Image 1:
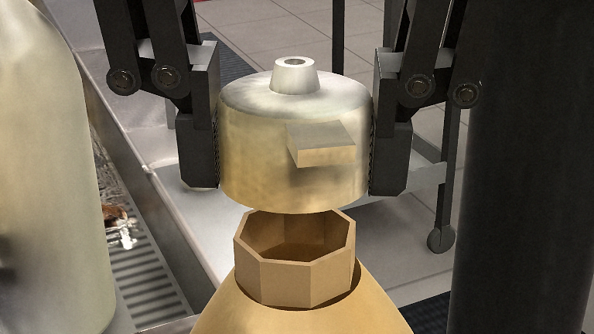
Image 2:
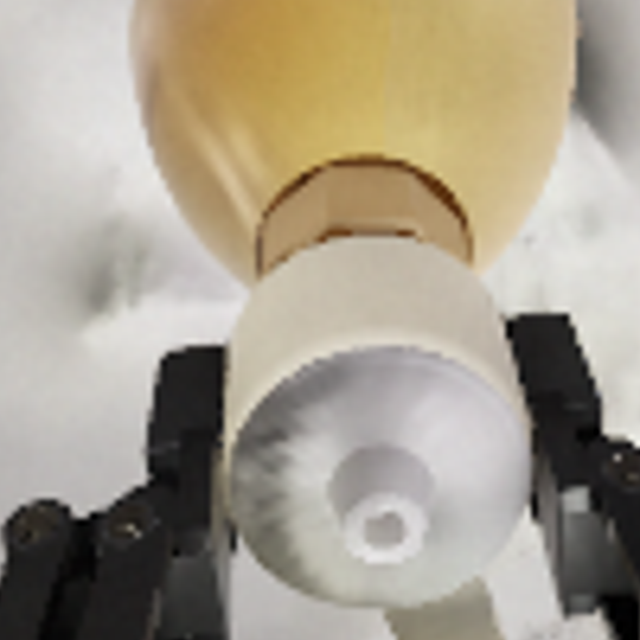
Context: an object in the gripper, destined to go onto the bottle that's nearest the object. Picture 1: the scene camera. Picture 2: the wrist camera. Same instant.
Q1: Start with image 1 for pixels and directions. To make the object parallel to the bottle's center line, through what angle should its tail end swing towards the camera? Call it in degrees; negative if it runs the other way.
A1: 5
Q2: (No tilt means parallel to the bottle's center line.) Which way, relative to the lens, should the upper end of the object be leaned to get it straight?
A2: Toward the lens
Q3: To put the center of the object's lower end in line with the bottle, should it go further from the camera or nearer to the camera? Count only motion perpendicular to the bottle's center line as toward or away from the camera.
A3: Nearer
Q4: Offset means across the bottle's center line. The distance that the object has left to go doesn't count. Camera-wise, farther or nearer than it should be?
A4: Farther
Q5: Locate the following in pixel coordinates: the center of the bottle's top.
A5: x=295, y=229
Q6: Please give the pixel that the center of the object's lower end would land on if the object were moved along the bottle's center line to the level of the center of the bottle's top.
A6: x=295, y=225
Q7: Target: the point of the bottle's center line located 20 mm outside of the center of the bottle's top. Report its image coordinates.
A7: x=294, y=159
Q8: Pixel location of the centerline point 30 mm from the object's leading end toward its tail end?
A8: x=294, y=64
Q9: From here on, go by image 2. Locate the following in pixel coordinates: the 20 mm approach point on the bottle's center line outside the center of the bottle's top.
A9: x=373, y=409
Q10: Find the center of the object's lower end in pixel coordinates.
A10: x=368, y=357
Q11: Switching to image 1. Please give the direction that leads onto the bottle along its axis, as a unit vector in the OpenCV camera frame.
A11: [0.02, 0.88, 0.48]
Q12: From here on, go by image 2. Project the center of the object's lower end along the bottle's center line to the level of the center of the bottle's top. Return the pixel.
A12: x=364, y=297
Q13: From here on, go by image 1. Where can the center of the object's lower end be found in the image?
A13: x=294, y=182
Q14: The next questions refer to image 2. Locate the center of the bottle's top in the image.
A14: x=365, y=308
